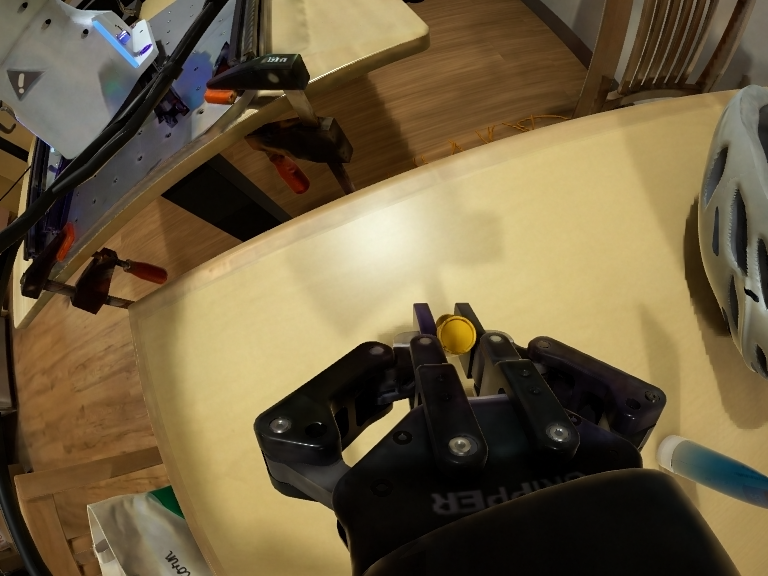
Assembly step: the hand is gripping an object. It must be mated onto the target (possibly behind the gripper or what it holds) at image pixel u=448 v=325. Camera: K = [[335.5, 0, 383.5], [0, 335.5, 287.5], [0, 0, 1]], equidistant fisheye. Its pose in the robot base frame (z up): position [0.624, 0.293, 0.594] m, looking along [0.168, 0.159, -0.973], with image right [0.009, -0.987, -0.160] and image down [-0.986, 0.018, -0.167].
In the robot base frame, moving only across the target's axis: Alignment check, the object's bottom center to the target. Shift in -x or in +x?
+x
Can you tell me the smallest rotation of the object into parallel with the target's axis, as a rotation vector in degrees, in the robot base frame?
[-9, -6, 0]
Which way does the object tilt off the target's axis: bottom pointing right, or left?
Left
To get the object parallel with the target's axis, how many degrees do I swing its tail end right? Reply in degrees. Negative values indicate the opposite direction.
-9
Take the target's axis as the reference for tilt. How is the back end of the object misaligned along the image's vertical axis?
Tilted up
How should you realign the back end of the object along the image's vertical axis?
Tilt it down
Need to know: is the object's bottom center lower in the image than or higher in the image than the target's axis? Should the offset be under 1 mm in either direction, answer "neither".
Lower
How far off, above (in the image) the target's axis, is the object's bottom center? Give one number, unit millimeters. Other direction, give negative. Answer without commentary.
-8.3
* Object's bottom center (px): (450, 339)
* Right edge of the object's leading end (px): (467, 339)
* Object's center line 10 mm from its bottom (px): (455, 336)
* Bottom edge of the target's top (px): (449, 336)
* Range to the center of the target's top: 18.1 cm
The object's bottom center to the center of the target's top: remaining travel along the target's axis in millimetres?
Hard to tell when looking along the axis: probably 18 to 37 mm. A look from the side would help.
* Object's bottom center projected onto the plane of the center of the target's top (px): (448, 340)
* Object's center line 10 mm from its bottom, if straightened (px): (451, 339)
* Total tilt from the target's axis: 11 degrees
